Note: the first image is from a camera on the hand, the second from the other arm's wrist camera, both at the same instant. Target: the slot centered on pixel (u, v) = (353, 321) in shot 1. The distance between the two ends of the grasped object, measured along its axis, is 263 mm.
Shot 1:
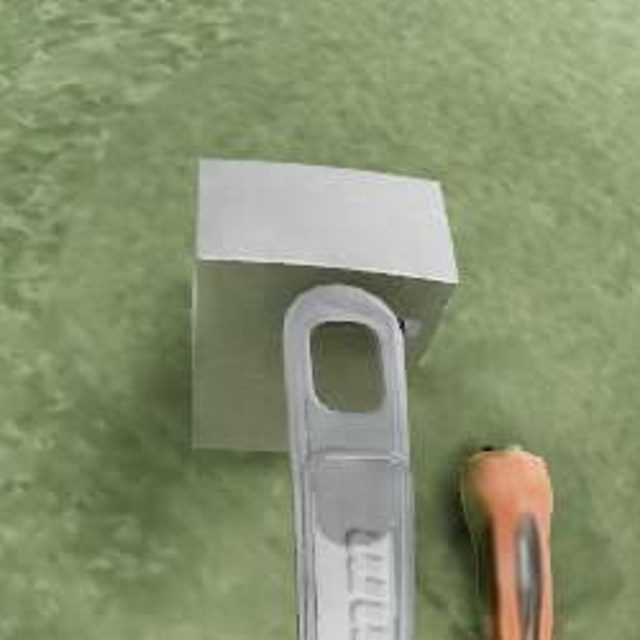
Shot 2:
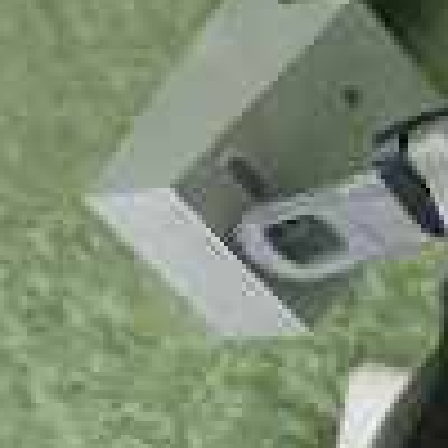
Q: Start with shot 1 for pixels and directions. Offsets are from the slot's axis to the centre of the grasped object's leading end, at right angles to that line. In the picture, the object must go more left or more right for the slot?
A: More right

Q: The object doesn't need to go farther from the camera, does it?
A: Yes, it does.

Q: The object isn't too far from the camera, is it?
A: No, it isn't.

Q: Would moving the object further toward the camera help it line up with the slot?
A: No

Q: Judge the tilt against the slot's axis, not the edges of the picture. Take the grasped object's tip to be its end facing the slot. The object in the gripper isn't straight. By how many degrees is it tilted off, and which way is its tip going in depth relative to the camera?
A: 11°, tip toward the camera
